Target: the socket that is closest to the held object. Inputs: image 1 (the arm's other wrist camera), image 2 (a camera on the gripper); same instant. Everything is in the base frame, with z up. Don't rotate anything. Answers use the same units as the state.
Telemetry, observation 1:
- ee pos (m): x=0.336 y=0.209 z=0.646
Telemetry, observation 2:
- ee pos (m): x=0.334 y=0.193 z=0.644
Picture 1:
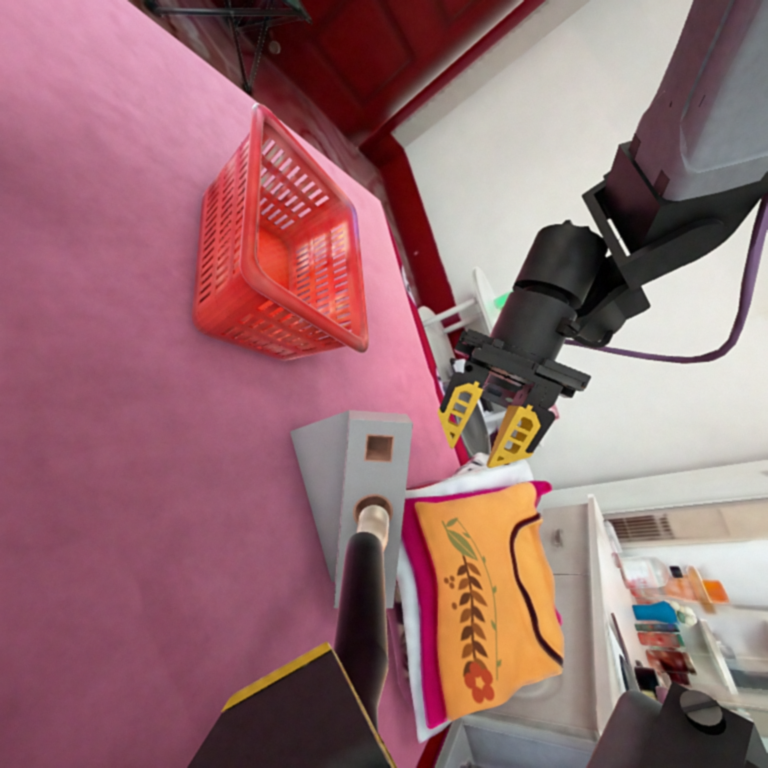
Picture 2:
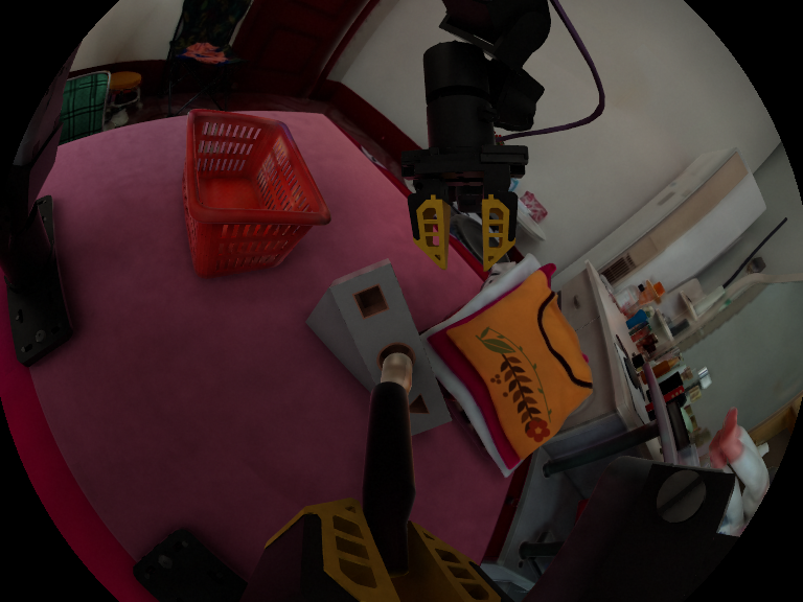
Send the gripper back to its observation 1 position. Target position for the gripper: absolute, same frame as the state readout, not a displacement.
x=0.336 y=0.209 z=0.646
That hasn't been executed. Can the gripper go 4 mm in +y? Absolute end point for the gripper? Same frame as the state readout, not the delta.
x=0.334 y=0.197 z=0.644
